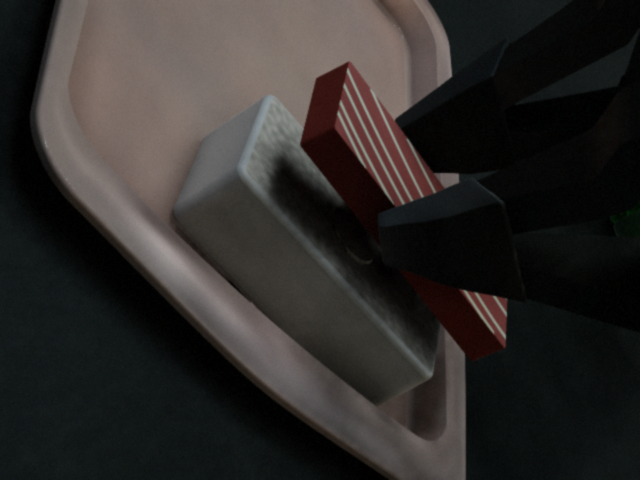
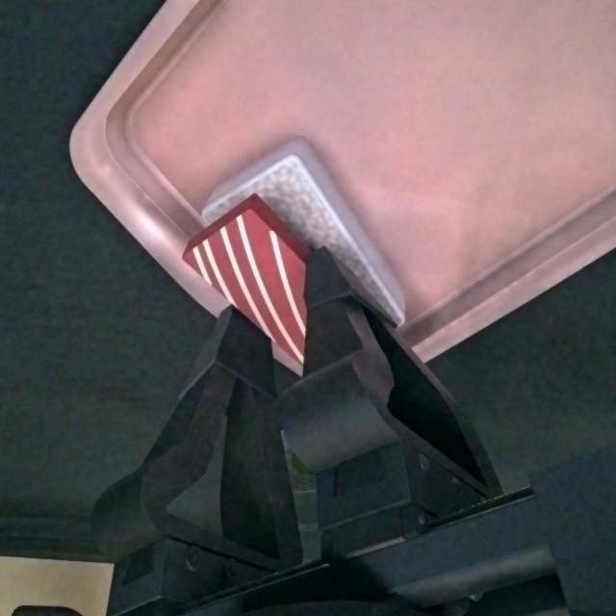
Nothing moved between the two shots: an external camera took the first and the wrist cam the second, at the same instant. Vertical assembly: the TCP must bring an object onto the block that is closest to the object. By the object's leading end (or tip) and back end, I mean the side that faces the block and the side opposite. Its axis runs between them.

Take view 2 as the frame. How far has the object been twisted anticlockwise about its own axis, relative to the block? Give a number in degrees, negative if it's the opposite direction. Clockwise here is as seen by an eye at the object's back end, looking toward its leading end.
6.0

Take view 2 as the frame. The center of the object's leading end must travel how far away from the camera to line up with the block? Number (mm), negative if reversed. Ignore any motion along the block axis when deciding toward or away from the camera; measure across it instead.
-2.7

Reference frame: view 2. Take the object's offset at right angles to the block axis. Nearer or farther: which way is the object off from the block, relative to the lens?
Farther

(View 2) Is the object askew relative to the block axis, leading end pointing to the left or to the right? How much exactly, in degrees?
left, 3.1°

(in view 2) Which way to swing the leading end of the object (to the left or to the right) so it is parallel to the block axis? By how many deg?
right, 3.1°

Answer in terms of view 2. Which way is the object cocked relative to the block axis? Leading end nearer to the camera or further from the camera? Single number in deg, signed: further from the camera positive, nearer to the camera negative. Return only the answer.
-5.6

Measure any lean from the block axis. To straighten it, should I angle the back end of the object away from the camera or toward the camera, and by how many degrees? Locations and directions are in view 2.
Toward the camera, 5.6 degrees

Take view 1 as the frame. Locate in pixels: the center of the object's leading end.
[394, 221]

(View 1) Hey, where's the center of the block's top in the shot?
[354, 233]

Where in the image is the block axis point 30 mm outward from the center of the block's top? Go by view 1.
[456, 172]

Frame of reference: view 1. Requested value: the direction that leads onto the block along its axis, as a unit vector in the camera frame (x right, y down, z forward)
[-0.77, 0.46, 0.45]

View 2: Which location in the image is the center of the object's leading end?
[300, 295]

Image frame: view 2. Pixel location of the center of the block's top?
[306, 271]

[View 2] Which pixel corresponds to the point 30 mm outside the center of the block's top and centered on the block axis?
[295, 322]

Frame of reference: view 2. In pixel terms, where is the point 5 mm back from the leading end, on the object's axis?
[299, 305]

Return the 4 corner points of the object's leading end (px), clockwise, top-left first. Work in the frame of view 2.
[187, 241], [253, 190], [402, 344], [337, 378]

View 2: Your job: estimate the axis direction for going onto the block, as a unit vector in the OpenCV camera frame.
[0.10, -0.54, 0.84]

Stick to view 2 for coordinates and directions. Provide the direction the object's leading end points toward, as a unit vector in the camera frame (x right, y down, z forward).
[0.07, -0.62, 0.78]

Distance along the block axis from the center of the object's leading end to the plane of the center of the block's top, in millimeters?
11.0 mm

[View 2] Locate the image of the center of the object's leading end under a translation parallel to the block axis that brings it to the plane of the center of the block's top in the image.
[304, 278]

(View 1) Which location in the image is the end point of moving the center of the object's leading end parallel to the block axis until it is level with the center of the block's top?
[357, 243]
